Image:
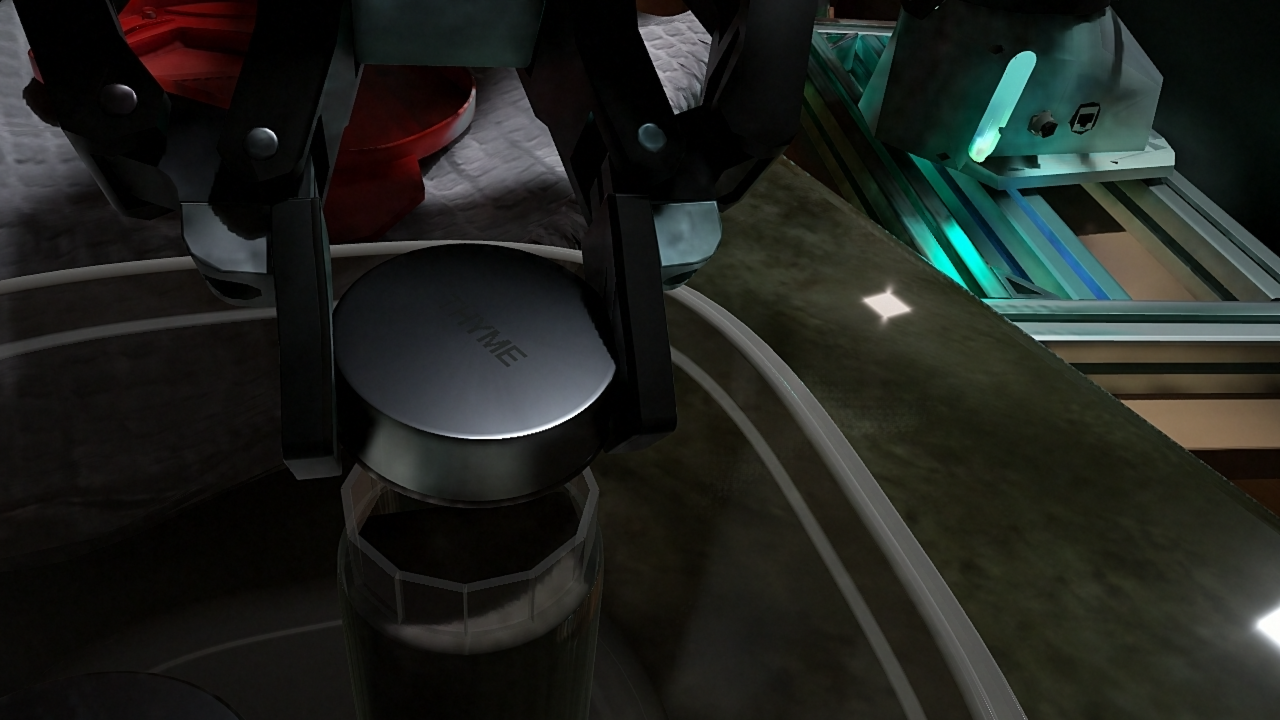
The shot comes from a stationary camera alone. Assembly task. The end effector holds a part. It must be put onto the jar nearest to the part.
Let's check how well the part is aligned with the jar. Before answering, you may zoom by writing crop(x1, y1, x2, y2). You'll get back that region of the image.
crop(200, 140, 710, 650)
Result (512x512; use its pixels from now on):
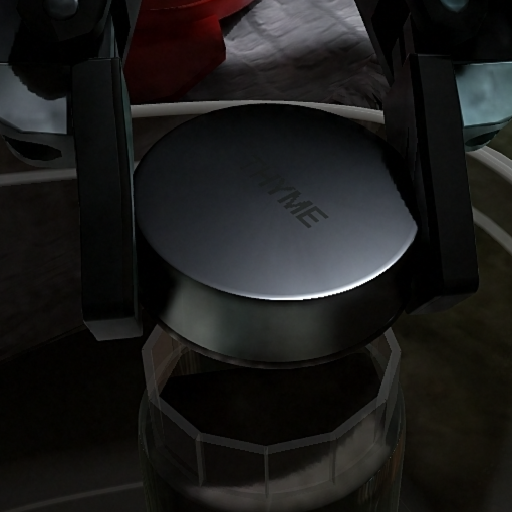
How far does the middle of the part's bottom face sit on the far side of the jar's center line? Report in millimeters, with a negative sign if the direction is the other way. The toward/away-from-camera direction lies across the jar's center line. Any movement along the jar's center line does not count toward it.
16
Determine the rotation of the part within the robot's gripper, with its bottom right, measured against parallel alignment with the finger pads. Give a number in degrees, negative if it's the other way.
-0.6
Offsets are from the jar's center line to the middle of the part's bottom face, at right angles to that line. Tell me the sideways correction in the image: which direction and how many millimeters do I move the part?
Left, 1 mm
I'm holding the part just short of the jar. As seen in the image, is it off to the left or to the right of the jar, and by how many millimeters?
To the right, 1 mm
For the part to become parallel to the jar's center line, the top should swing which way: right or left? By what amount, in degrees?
left, 3.0 degrees
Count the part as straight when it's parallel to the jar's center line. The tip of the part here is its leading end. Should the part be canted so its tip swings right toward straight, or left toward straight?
Right
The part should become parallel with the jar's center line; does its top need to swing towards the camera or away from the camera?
away
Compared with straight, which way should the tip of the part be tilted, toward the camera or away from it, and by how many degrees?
Toward the camera, 6.6°
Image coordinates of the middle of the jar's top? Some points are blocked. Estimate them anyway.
(273, 350)
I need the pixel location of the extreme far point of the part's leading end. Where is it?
(275, 163)
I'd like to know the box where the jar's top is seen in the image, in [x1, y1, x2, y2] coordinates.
[143, 267, 399, 452]
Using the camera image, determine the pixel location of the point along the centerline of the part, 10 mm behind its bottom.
(279, 211)
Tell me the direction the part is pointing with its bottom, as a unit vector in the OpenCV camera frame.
[-0.16, 0.71, 0.69]
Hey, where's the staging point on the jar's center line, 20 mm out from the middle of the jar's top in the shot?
(271, 246)
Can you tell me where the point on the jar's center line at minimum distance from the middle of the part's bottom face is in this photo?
(273, 329)
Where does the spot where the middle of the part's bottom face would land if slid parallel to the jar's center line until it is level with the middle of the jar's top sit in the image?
(276, 277)
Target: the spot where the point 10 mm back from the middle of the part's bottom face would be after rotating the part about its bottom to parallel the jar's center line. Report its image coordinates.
(275, 206)
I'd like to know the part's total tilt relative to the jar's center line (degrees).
7.2 degrees
